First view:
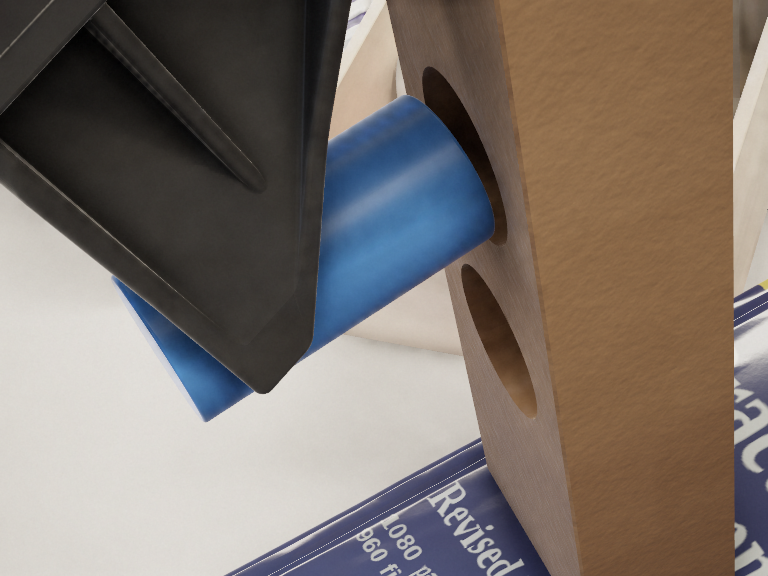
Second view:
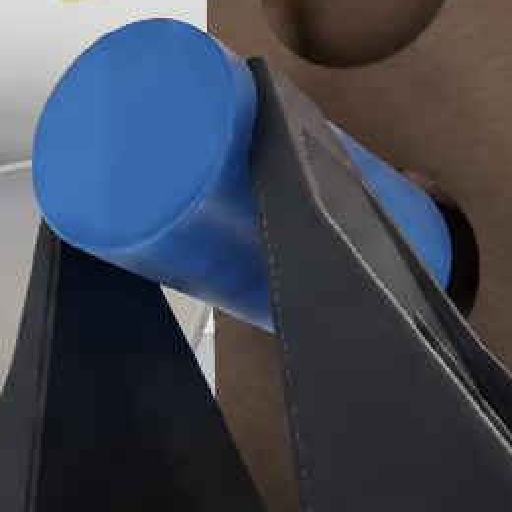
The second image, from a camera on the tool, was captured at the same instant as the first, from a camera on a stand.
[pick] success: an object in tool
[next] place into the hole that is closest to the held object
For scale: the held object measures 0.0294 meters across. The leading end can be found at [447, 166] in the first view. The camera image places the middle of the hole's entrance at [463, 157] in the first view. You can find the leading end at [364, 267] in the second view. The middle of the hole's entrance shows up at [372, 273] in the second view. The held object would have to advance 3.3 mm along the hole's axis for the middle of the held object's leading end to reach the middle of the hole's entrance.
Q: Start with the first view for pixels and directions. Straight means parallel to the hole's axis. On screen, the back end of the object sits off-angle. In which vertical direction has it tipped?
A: Down
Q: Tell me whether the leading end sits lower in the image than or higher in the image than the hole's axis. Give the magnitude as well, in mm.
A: lower, 0.2 mm
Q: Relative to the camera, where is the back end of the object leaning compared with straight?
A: Toward the camera
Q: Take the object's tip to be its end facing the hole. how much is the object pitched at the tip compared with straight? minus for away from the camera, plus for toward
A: -4°
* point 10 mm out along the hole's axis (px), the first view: [412, 179]
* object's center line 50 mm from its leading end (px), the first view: [205, 319]
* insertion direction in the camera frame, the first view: [0.91, -0.40, 0.14]
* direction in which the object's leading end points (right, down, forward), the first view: [0.82, -0.53, 0.19]
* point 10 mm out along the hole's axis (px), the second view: [351, 258]
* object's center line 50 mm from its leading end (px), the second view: [175, 158]
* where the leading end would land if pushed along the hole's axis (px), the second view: [371, 271]
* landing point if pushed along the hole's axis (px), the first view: [464, 158]
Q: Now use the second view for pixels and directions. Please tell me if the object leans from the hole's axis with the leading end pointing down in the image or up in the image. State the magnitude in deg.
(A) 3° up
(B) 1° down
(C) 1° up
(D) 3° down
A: D
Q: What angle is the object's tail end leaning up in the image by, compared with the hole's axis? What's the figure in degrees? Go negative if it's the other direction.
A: 3
